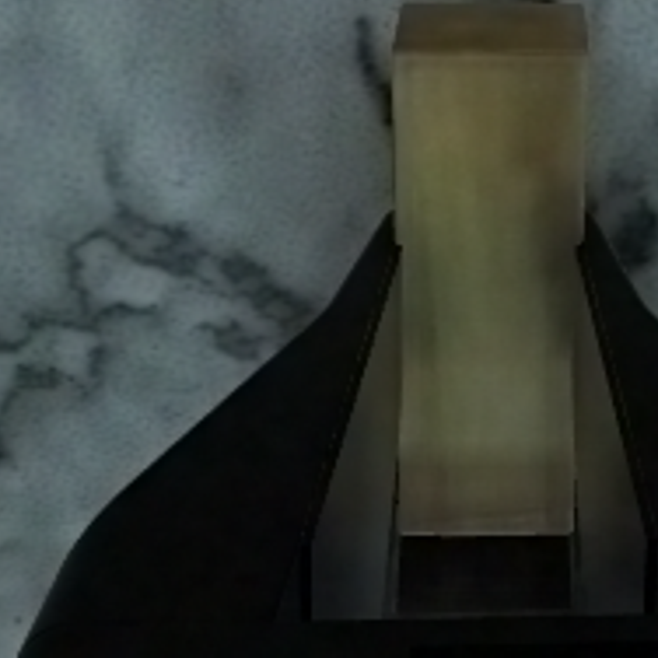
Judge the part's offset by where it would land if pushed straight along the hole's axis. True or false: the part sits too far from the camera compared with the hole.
True
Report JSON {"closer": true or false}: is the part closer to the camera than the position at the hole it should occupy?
{"closer": false}
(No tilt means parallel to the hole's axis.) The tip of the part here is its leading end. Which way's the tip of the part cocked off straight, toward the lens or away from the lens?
Toward
